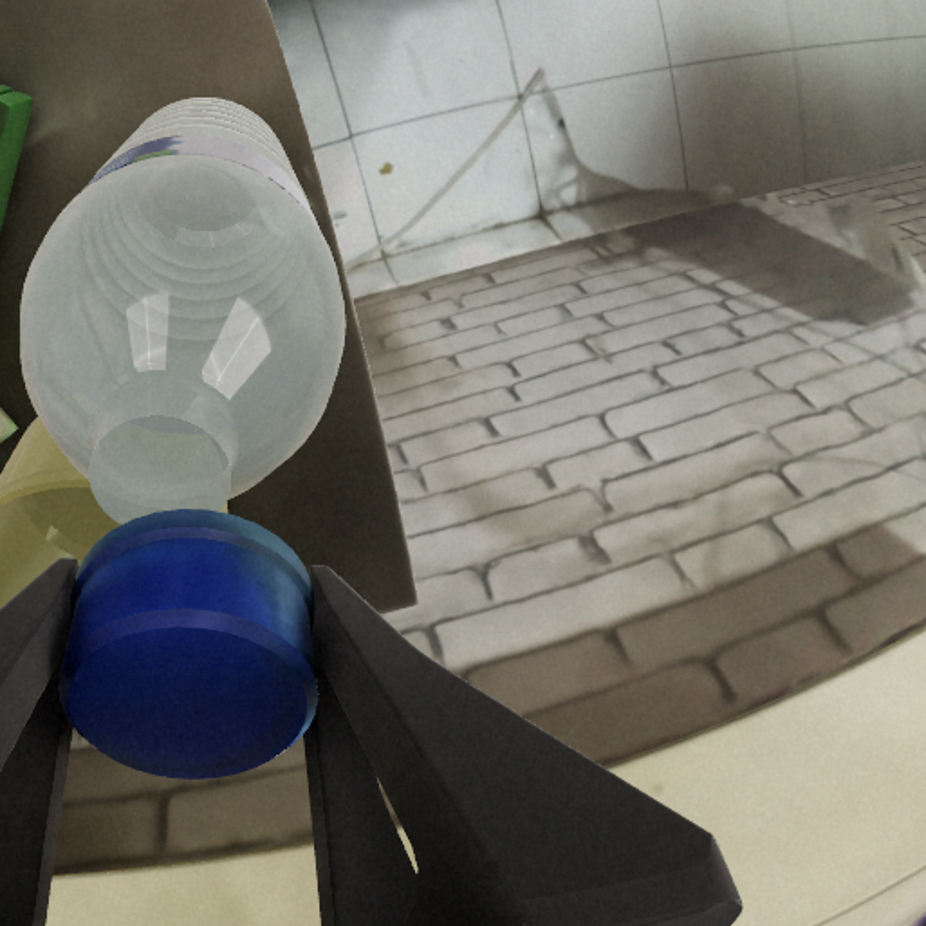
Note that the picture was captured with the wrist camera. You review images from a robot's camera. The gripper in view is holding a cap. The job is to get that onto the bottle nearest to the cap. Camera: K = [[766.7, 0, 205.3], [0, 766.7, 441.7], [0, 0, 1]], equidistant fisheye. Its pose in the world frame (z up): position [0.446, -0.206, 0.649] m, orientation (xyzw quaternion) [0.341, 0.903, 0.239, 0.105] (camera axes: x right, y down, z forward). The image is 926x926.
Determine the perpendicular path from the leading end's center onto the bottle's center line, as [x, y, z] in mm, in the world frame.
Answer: [4.6, -5.7, 0.0]
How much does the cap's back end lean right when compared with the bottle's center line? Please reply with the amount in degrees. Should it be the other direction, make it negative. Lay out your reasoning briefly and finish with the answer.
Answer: Leading end at x=193, y=607
20 mm back along its center line: x=187, y=712
If it were straight, that would be at x=186, y=712
The difference has a component of 0.2 px right
At about 7.88 px/mm, that's 0.2 / 7.88 = 0.0 mm
Its back end leans asin(0.0 / 20) = 0° that way
So: 0
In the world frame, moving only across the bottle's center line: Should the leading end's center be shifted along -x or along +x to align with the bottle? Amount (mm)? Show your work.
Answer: Move right ≈ -7.4 mm, along [-0.67, 0.74, 0.00]
Move to the far side ≈ -0.4 mm, along [0.74, 0.67, 0.00]
x: -7.4 × -0.67 + -0.4 × 0.74 = 4.7 mm
So: +x, 4.7 mm
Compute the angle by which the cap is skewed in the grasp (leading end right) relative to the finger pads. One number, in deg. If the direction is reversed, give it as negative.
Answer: 1
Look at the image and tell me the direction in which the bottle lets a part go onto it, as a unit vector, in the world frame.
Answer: [0.00, 0.00, -1.00]
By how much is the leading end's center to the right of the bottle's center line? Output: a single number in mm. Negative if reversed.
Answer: 7.4
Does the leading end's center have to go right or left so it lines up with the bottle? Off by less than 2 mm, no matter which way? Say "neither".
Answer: left
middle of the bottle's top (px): x=159, y=479
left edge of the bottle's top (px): x=87, y=471
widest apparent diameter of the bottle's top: 145 px
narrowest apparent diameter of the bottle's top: 120 px
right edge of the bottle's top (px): x=232, y=486
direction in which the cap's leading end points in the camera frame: [0.02, -0.50, 0.87]
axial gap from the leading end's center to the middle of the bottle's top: 32.5 mm
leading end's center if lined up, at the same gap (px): x=143, y=600
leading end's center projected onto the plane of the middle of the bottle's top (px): x=200, y=485
